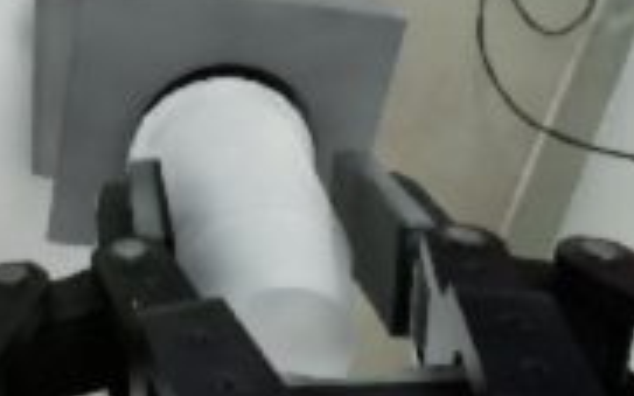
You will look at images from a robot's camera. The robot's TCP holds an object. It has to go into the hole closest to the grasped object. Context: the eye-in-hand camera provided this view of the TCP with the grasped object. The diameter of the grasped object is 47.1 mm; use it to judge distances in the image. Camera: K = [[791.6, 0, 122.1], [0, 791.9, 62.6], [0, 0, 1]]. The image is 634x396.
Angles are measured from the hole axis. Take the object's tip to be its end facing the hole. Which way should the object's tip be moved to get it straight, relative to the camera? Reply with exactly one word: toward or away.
away

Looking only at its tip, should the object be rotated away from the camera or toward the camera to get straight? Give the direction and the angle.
Away from the camera, 2.7°

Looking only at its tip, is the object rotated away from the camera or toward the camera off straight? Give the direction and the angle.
Toward the camera, 2.7°

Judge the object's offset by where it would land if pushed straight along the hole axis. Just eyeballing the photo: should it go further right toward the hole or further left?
It should go further right.
